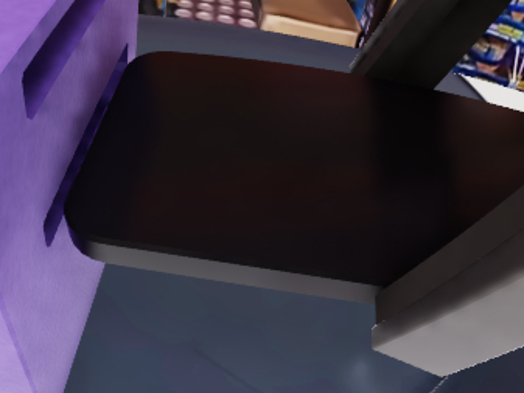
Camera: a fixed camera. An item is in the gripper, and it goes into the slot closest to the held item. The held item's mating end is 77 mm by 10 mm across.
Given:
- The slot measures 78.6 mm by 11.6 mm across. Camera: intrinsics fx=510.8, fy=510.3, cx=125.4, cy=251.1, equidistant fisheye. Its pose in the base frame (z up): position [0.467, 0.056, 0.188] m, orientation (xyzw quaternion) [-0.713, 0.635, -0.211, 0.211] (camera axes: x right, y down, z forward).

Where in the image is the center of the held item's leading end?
(99, 133)
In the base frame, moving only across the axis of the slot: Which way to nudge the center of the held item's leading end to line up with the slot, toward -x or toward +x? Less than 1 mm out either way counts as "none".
+x
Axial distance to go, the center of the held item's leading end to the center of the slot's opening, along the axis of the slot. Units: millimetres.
3 mm
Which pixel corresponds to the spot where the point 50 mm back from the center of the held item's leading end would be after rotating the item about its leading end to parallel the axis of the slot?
(282, 172)
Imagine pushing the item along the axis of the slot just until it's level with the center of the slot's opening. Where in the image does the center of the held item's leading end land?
(90, 132)
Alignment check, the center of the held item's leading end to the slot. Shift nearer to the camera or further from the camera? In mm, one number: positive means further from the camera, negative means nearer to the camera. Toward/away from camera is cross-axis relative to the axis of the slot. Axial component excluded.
3
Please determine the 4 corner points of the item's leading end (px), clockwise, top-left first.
(127, 57), (130, 81), (64, 235), (56, 209)
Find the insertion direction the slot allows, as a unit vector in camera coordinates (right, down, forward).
[-0.97, -0.22, 0.11]
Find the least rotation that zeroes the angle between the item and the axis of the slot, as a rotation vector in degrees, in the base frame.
[7, -1, 0]
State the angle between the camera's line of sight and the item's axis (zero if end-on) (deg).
73°
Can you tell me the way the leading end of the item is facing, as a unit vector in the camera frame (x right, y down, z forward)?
[-0.96, -0.15, 0.22]
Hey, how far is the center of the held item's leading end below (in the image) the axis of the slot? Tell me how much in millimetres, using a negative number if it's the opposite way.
1
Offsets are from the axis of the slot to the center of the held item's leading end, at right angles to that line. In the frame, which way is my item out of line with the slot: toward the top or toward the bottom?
bottom
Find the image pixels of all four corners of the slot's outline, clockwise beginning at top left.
(128, 39), (127, 68), (47, 253), (42, 224)
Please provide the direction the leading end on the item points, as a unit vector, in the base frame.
[0.15, 0.98, -0.13]
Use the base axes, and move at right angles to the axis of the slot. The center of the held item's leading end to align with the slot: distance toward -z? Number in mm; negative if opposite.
1
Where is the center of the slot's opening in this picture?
(93, 128)
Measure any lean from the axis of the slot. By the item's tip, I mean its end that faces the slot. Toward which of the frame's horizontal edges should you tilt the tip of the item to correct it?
Toward the top edge
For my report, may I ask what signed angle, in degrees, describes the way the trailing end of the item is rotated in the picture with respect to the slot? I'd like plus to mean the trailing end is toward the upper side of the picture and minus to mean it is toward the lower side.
+5°
